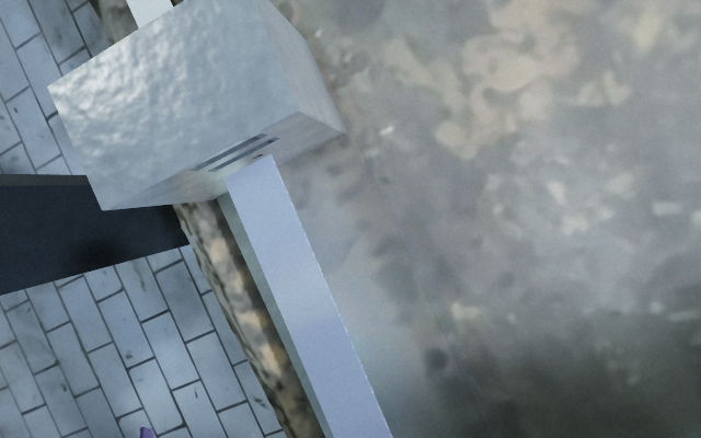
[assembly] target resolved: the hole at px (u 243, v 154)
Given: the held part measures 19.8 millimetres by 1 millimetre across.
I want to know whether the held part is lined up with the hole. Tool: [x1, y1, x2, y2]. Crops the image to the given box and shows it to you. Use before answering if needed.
[90, 40, 420, 370]
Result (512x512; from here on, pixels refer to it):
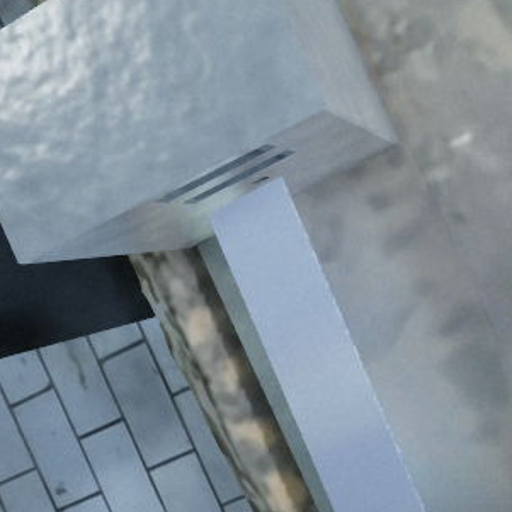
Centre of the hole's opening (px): [238, 177]
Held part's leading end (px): [243, 195]
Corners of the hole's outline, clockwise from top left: [190, 199], [279, 154], [287, 156], [201, 199]
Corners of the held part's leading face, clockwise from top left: [207, 214], [279, 176], [281, 176], [209, 214]
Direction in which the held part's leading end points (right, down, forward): [-0.39, -0.92, 0.00]
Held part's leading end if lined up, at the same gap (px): [248, 200]
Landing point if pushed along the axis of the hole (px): [233, 171]
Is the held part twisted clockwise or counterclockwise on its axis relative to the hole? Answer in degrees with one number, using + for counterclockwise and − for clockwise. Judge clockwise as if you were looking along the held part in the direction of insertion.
5
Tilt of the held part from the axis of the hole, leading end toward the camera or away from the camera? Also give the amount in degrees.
Away, 1°
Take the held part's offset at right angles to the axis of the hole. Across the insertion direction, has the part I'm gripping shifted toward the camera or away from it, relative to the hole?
It has shifted toward the camera.
